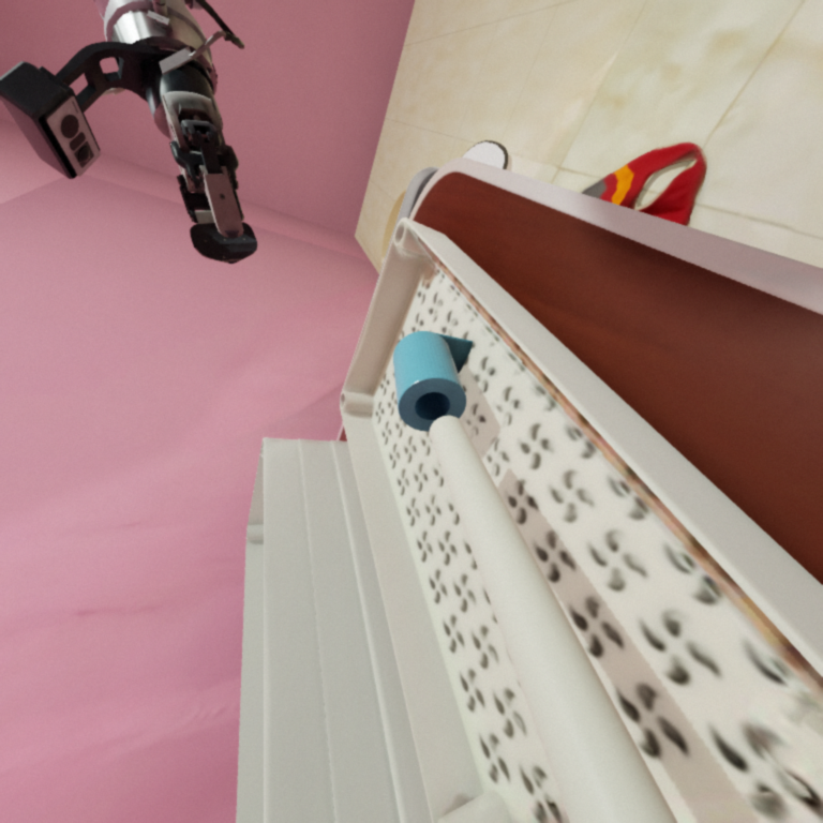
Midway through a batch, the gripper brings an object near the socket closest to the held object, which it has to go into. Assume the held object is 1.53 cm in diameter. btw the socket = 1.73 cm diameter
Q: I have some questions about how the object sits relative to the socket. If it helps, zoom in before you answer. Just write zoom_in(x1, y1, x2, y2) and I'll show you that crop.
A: zoom_in(330, 350, 550, 570)
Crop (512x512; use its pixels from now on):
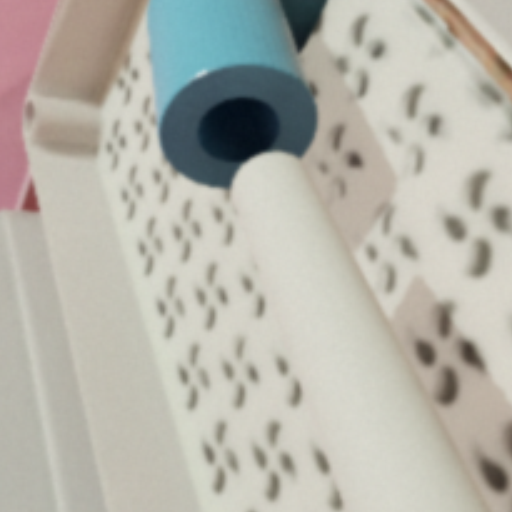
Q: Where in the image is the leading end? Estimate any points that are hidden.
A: [270, 186]
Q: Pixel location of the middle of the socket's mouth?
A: [238, 130]
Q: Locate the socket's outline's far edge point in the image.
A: [246, 160]
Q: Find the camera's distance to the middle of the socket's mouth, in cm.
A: 16.7 cm
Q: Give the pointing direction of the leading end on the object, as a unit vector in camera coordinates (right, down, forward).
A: [-0.15, -0.49, 0.86]
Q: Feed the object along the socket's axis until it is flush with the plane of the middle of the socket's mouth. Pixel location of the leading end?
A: [256, 128]
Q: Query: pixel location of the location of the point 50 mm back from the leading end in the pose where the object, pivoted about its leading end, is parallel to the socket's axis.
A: [329, 422]
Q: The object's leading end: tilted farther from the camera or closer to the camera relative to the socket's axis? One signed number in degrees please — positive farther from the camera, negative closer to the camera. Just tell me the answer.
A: 9
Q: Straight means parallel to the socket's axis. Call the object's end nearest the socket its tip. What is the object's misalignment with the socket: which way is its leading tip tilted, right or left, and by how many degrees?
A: Left, 6 degrees
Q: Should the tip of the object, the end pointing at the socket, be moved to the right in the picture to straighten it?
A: Yes
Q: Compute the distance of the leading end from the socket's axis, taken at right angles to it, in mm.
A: 3.7 mm
